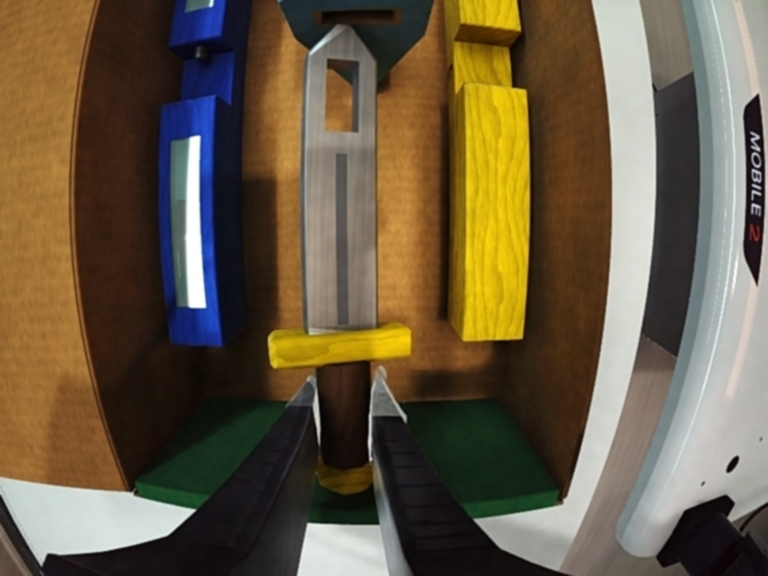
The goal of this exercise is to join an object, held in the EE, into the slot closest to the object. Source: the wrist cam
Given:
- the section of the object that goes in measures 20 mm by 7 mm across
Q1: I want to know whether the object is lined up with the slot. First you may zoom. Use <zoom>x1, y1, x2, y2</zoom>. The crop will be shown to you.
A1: <zoom>260, 0, 560, 300</zoom>
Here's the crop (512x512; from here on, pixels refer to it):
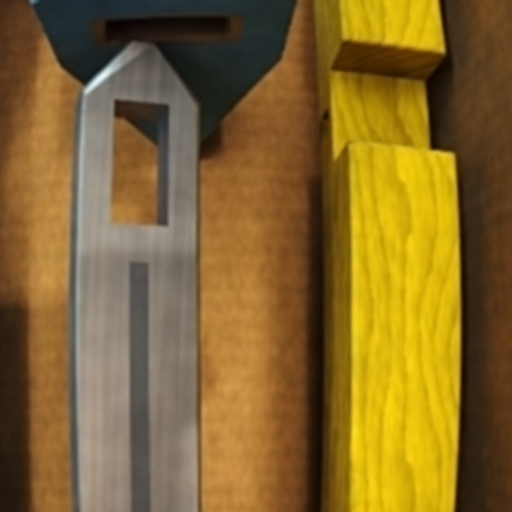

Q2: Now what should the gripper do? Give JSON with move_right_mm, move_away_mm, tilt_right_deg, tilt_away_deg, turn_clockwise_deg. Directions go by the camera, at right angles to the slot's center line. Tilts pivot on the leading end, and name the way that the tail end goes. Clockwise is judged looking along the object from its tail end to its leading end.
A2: {"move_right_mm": 4.5, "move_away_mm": -5.3, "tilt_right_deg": 1, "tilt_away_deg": 2, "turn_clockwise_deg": -18}

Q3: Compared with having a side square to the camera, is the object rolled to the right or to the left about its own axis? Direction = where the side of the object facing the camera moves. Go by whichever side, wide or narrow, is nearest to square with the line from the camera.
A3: Right

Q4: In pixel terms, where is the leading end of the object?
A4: (139,49)

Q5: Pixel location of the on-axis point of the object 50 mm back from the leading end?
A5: (134,328)

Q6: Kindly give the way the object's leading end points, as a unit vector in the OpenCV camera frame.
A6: [0.00, -0.99, -0.14]

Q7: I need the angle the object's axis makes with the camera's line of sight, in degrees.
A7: 59°

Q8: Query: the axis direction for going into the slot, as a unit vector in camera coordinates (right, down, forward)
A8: [-0.01, -0.98, -0.17]

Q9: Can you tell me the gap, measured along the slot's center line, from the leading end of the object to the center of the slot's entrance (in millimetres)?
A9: 0.9 mm

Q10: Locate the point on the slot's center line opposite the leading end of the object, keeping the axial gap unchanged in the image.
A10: (166,34)

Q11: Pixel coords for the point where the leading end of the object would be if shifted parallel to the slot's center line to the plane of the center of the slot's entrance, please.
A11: (139,44)

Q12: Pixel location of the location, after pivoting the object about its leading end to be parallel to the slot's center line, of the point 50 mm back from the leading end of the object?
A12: (138,329)

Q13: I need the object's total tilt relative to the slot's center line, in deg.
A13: 2°
